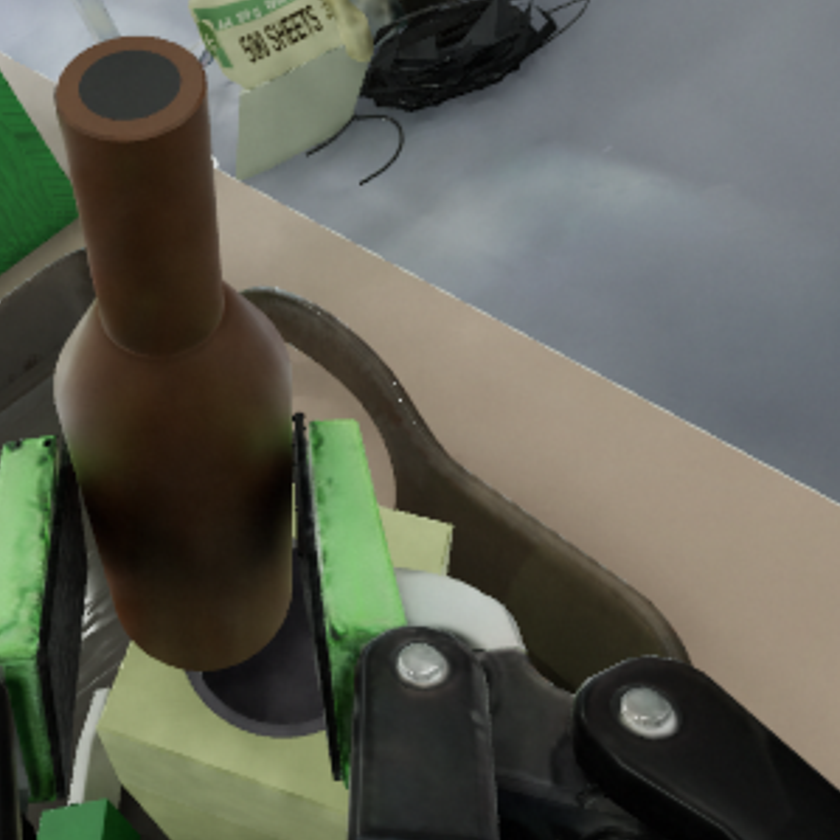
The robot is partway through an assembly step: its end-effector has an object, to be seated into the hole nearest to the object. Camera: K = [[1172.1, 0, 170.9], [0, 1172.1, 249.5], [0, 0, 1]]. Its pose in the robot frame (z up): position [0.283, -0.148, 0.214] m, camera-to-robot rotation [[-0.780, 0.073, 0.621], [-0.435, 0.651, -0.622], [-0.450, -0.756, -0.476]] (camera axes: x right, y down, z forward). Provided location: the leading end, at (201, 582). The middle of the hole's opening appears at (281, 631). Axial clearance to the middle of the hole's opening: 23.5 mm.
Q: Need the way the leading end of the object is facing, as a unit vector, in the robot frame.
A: [0.46, -0.10, -0.88]

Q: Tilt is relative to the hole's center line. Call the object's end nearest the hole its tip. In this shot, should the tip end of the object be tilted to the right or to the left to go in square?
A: It should be tilted to the right.

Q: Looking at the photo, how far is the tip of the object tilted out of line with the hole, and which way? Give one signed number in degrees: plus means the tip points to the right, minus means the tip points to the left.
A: -2°

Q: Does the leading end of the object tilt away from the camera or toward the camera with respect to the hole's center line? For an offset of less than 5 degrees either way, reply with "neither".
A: neither

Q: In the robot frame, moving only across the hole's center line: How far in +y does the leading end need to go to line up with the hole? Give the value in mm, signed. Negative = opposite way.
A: -6.5

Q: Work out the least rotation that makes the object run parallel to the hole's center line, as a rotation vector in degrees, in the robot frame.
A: [1, 3, 0]

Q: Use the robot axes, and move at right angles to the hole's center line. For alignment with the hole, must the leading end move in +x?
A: no

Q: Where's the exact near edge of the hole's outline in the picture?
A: (298, 723)

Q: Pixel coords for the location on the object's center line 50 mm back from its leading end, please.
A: (177, 411)

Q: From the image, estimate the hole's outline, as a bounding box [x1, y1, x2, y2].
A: [190, 547, 374, 724]

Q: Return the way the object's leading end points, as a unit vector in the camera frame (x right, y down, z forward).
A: [0.08, 0.64, 0.77]

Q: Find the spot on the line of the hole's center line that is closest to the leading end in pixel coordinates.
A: (274, 567)

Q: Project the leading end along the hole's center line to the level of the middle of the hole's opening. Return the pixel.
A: (215, 644)

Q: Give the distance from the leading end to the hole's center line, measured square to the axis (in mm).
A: 11.5 mm
